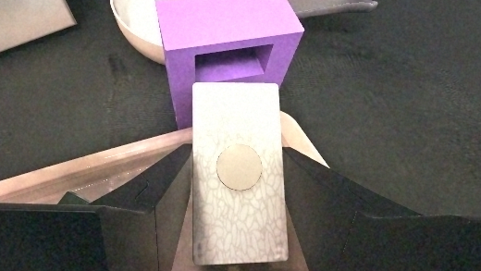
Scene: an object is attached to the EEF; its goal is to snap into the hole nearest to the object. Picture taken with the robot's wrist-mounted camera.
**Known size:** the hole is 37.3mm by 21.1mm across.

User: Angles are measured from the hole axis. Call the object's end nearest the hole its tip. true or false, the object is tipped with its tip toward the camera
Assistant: true

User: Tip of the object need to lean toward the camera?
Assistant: No

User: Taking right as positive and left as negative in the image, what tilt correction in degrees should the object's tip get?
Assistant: -17°

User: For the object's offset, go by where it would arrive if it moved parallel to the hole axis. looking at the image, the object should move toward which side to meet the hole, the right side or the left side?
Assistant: the right side

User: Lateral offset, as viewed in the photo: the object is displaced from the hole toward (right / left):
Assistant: Left

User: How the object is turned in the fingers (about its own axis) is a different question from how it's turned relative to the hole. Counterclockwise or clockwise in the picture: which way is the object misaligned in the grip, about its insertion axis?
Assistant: clockwise

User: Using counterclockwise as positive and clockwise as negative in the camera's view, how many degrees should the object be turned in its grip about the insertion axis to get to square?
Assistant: +3°
